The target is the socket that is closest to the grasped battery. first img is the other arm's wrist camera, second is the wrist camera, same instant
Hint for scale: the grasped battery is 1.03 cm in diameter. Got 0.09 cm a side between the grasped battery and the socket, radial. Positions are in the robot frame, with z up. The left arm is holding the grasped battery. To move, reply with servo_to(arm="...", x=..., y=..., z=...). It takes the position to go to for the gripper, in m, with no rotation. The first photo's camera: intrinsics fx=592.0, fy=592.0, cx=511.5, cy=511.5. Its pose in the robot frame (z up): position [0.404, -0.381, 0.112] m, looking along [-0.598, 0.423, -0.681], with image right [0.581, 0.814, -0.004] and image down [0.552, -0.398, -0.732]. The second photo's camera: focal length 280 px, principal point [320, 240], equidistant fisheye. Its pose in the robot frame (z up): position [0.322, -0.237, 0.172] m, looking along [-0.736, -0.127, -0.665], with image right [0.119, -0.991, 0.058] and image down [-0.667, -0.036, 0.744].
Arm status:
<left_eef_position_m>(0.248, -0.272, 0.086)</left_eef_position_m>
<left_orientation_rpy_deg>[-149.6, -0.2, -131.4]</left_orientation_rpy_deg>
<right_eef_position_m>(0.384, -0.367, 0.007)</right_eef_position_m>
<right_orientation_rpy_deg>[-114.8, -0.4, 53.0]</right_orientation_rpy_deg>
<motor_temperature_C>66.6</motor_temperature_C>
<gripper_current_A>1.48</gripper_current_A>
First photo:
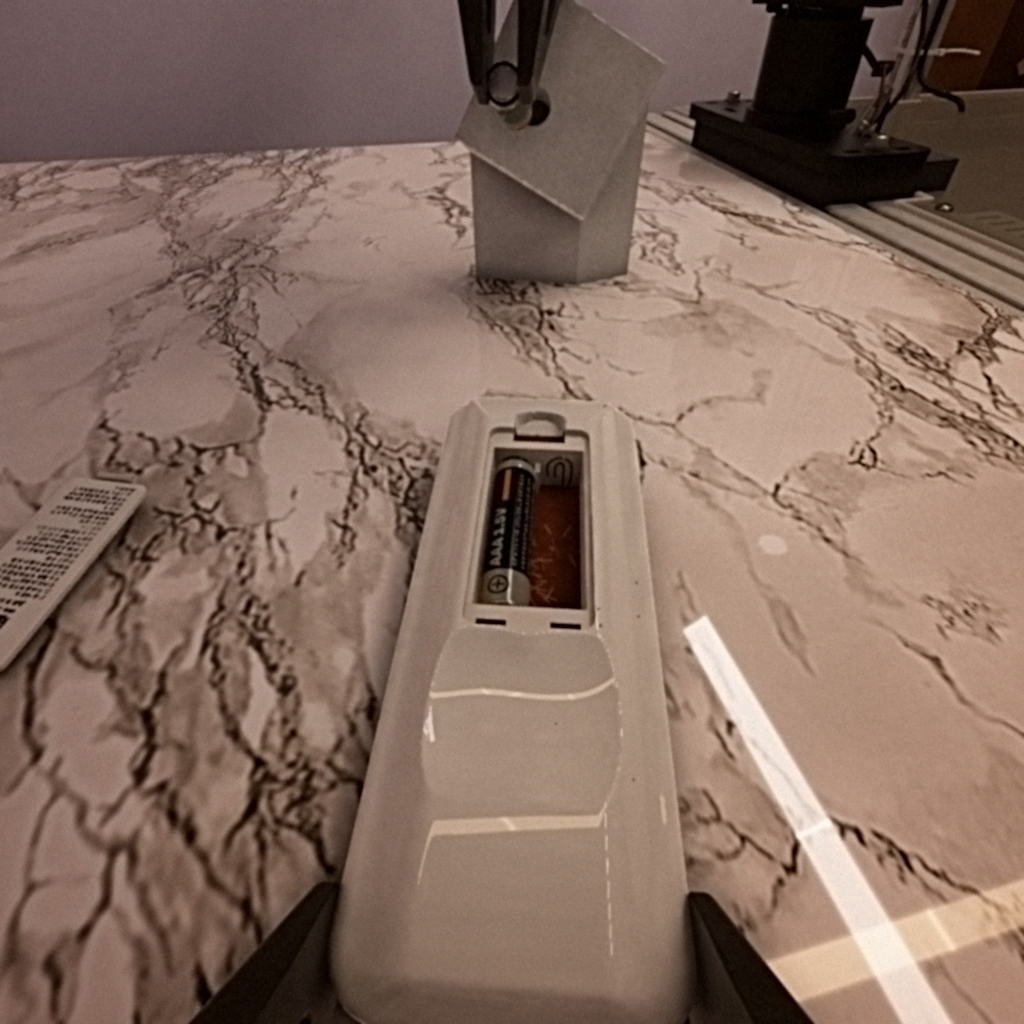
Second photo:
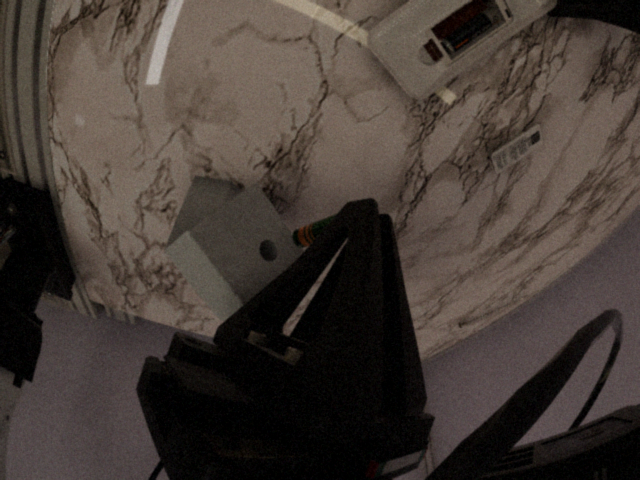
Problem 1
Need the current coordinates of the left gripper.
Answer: (0.248, -0.272, 0.086)
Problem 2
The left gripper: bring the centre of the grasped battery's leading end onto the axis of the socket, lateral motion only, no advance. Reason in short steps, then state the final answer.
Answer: Now at (0.248, -0.272, 0.086)
Move by (0.002, 0.005, 0.005)
x: 0.248 + 0.002 = 0.250
y: -0.272 + 0.005 = -0.267
z: 0.086 + 0.005 = 0.091
=> servo_to(arm="left", x=0.250, y=-0.267, z=0.091)
